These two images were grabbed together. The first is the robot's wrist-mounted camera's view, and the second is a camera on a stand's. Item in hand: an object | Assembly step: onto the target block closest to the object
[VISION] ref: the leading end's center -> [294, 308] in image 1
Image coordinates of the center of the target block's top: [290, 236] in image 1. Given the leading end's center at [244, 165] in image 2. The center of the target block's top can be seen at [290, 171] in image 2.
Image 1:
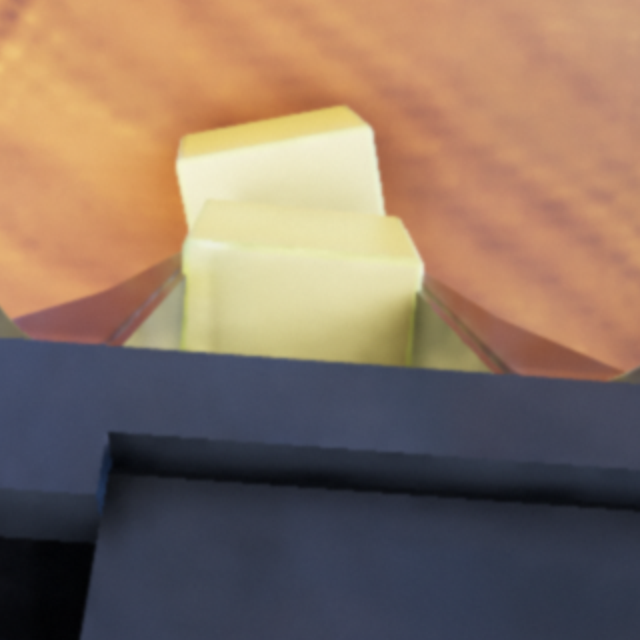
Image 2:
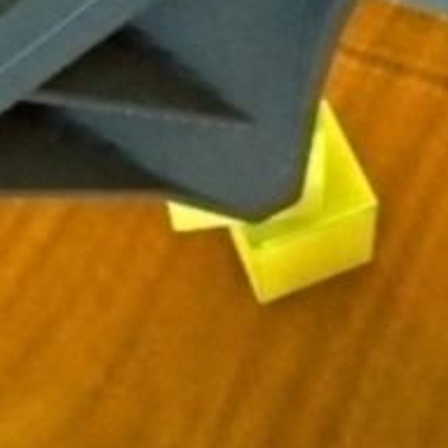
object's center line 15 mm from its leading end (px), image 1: [294, 338]
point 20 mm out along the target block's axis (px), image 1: [300, 268]
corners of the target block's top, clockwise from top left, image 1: [172, 160], [372, 122], [401, 308], [211, 345]
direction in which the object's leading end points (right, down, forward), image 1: [0.00, -0.23, 0.97]
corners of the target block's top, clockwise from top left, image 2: [203, 139], [325, 95], [381, 204], [252, 253]
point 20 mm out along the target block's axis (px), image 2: [287, 121]
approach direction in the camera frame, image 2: [0.01, 0.49, 0.87]
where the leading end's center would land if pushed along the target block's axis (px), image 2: [246, 180]
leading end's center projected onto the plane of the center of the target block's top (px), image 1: [291, 297]
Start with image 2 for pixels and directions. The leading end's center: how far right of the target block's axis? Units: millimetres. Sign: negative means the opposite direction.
-9
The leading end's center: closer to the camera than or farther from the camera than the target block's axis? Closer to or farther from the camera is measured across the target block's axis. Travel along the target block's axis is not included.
closer
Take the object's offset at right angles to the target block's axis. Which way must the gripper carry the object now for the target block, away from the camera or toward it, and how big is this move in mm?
Away from the camera, 1 mm.
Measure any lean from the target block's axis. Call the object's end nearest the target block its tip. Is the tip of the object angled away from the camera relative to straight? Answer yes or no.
no
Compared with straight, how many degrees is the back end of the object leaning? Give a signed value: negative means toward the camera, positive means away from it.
+4°
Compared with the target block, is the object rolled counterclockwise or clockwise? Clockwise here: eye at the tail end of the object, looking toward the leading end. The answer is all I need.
clockwise
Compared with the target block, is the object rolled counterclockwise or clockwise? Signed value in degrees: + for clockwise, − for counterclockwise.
+15
